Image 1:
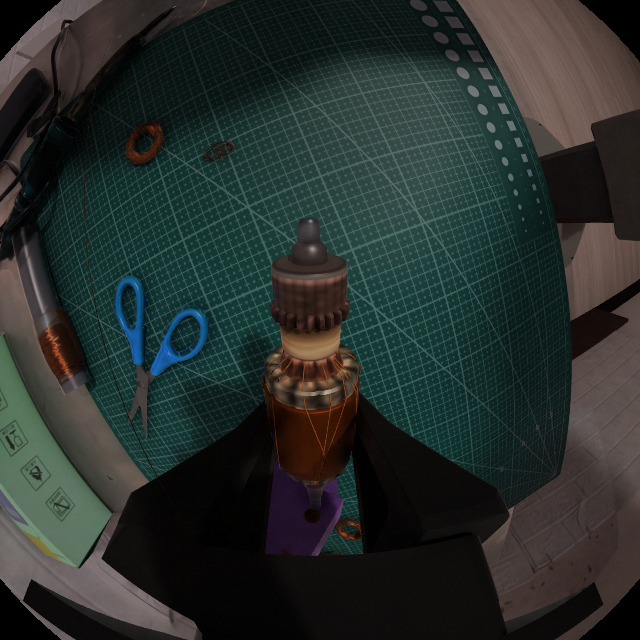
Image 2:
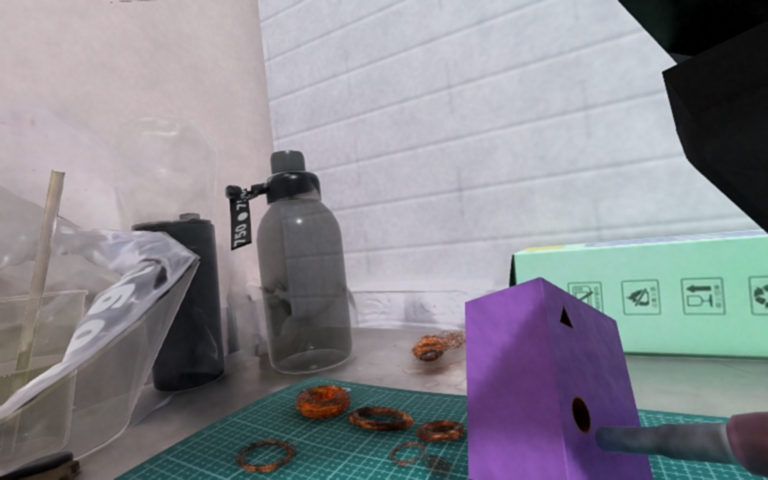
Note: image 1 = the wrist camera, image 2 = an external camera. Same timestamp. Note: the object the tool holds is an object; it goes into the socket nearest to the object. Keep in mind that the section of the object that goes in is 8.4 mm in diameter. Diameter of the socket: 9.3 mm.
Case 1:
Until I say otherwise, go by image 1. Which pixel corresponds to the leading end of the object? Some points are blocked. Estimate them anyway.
(315, 504)
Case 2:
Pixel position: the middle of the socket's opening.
(312, 515)
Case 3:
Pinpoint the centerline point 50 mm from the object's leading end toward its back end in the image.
(314, 461)
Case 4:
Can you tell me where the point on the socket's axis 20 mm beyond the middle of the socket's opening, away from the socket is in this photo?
(311, 504)
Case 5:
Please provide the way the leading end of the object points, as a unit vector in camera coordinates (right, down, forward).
[0.00, 0.88, 0.48]
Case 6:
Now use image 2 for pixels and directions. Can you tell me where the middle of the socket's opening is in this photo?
(581, 414)
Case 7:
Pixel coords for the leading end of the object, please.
(599, 438)
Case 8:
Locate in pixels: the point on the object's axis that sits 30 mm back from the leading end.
(734, 443)
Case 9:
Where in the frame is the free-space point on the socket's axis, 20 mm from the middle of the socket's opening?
(656, 410)
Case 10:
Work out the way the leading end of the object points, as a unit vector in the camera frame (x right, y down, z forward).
[-0.63, 0.32, 0.71]
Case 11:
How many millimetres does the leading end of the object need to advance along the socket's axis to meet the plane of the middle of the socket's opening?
3 mm
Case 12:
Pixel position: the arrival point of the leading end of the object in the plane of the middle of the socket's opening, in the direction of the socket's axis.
(587, 439)
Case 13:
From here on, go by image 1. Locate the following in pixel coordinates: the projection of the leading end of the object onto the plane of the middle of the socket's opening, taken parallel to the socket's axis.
(315, 506)
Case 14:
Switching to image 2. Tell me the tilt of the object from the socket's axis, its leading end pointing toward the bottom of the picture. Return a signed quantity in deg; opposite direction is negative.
-3
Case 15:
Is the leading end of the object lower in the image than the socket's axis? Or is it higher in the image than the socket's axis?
Lower
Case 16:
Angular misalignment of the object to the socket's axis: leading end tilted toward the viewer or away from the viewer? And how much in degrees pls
Toward, 1°
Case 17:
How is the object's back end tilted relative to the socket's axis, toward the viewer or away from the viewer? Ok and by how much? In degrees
Away, 1°
